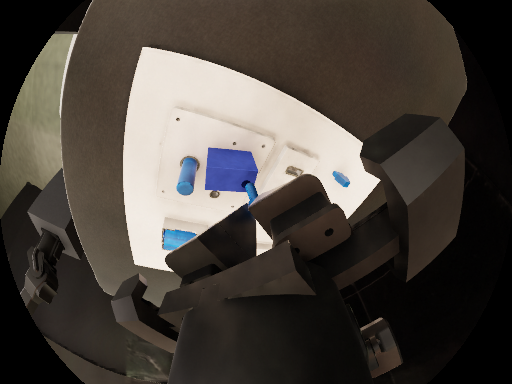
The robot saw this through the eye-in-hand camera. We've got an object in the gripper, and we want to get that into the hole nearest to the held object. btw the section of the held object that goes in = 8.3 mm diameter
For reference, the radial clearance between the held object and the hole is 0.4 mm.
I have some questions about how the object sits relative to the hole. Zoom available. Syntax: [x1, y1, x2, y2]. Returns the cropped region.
[200, 120, 300, 220]
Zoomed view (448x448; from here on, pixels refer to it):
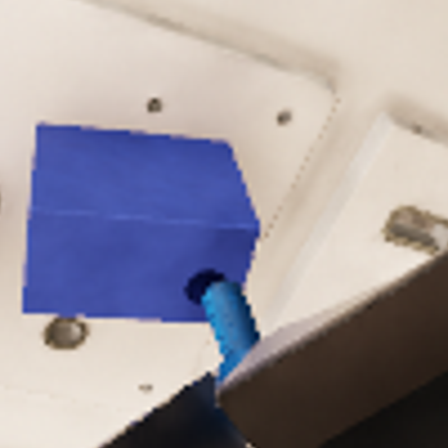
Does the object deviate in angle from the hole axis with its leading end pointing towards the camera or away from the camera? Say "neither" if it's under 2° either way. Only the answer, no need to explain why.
Towards
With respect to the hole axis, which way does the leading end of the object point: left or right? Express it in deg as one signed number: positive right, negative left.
-3
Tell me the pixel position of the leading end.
[223, 295]
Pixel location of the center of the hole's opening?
[207, 288]
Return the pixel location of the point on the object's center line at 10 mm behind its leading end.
[235, 331]
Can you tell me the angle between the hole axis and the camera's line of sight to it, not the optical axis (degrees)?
38
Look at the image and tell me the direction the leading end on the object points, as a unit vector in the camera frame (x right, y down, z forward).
[-0.26, -0.69, 0.68]
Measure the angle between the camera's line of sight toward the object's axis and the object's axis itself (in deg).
45
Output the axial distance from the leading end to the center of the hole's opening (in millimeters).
6
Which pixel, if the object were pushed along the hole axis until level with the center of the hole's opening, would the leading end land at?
[218, 276]
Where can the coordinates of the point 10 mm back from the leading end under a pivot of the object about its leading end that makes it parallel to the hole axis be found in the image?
[231, 328]
